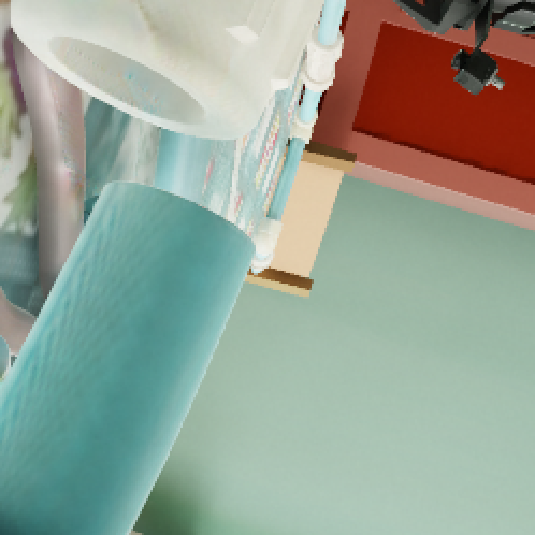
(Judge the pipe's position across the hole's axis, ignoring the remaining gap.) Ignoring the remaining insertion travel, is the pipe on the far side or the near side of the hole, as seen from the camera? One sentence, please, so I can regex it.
It is on the far side.
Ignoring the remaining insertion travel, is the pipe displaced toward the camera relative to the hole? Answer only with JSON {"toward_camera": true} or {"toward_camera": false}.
{"toward_camera": false}
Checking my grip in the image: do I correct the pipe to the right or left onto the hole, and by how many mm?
Left, 14 mm
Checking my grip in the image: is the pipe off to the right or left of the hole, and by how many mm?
Right, 14 mm
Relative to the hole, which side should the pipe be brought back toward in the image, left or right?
Left
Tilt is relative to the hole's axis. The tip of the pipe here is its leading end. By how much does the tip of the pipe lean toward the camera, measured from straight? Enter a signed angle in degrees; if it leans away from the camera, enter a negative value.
-10°
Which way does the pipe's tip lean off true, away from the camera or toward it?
Away
